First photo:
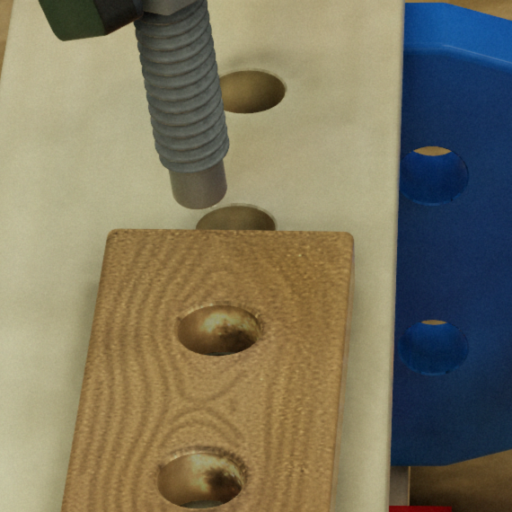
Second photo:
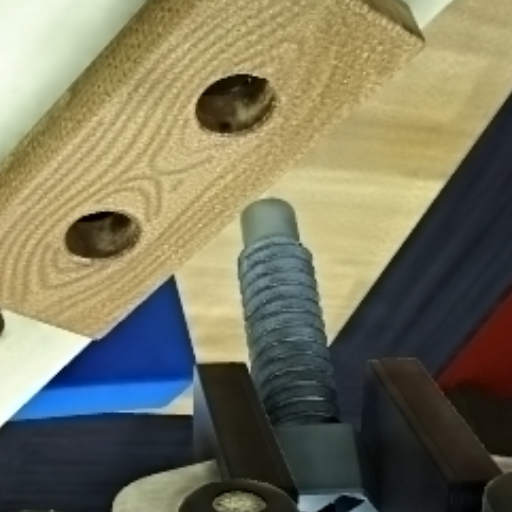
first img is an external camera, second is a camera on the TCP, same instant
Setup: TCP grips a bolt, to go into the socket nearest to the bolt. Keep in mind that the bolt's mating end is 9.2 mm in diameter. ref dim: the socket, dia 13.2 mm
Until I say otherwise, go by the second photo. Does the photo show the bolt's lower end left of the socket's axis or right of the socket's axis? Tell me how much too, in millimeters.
0.5 mm left
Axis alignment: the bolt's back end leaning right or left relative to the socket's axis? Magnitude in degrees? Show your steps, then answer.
Leading end at (267, 214)
50 mm back along its center line: (312, 508)
If it were straight, that would be at (359, 498)
The difference has a component of 47.0 px left
At about 7.8 px/mm, that's 47.0 / 7.8 = 6.0 mm
Its back end leans asin(6.0 / 50) = 7° that way, so its leading end points right
Final answer: 7 degrees left
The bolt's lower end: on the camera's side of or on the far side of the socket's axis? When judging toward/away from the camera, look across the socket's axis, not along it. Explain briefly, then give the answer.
The second photo: leading end at (267, 214), socket at (235, 106)
The first photo: leading end at (200, 192), socket at (218, 328)
Let g be the gap along the axis, d the offset away from the second photo's camera, and s the offset to the right in the second photo
s ≈ -0.5 mm
In the second photo it looks 17.0 mm out along the axis: 0.71 g + 0.7 d = 17.0
In the first photo it looks 20.8 mm out along the axis: 0.79 g - 0.4 d + 0.47 s = 20.8
Solving: g = 25.7 mm, d = -1.8 mm
Final answer: Camera's side
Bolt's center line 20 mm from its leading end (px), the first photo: (183, 92)
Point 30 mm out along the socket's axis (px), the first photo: (211, 172)
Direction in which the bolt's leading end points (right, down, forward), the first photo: [0.16, 0.71, 0.69]
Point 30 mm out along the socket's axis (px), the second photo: (279, 241)
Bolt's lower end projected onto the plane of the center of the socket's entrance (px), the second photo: (229, 99)
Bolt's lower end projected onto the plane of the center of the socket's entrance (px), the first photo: (207, 325)
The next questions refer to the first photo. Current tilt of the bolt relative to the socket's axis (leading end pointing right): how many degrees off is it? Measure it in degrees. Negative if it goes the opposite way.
5
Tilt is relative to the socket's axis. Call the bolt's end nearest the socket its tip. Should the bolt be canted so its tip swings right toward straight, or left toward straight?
Left
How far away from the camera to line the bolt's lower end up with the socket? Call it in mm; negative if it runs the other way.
-0.9
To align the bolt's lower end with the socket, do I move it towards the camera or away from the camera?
Towards
